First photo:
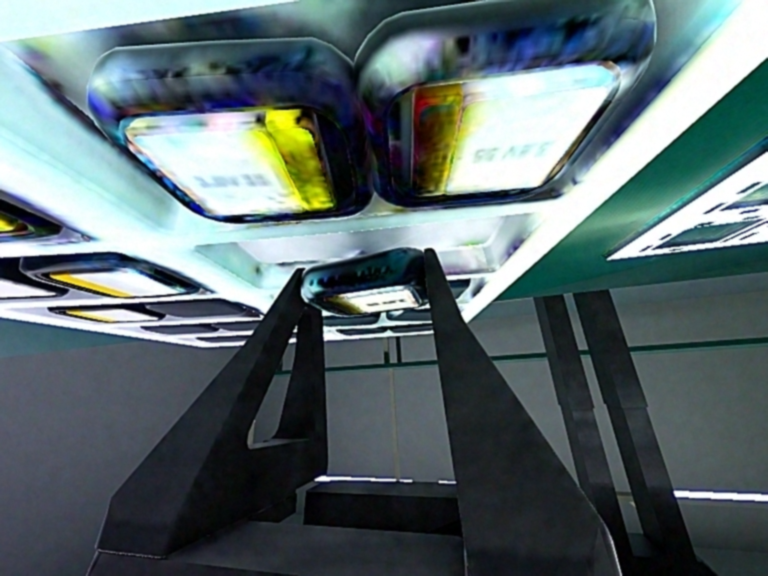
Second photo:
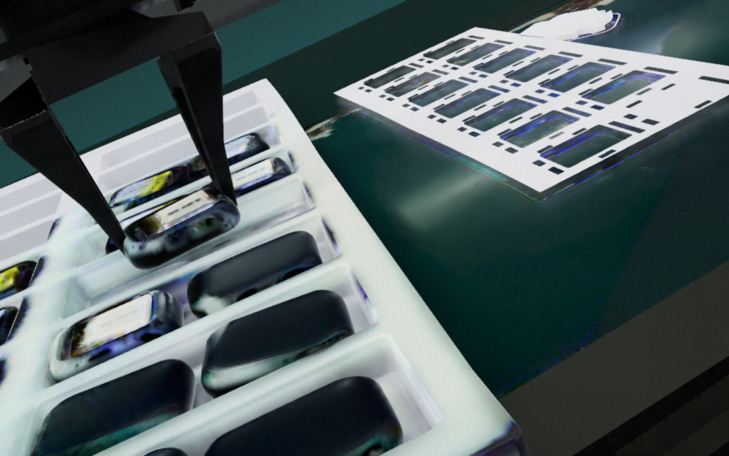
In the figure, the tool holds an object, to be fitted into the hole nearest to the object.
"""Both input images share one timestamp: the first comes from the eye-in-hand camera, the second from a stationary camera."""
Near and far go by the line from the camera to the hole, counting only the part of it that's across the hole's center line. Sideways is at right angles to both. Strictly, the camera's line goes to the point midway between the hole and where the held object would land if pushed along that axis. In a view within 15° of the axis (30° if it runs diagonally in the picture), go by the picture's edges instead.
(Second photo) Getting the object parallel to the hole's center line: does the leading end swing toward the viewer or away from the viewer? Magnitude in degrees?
away, 1°
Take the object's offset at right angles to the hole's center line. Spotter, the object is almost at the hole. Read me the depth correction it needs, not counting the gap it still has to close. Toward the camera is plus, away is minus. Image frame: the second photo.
-3.7 mm
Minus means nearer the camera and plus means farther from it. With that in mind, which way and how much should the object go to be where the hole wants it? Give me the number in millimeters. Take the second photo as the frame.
+3.7 mm
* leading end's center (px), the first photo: [369, 272]
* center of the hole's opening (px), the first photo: [367, 261]
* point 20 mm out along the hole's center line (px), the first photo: [369, 309]
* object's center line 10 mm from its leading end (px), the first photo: [370, 295]
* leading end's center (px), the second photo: [184, 239]
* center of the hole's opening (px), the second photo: [187, 242]
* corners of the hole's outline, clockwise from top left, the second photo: [68, 276], [298, 175], [317, 206], [59, 321]
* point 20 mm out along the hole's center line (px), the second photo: [168, 204]
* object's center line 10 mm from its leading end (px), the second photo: [175, 220]
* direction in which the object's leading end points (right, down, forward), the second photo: [0.34, 0.86, 0.38]
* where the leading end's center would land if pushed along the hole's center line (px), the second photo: [188, 245]
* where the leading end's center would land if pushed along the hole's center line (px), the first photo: [369, 265]
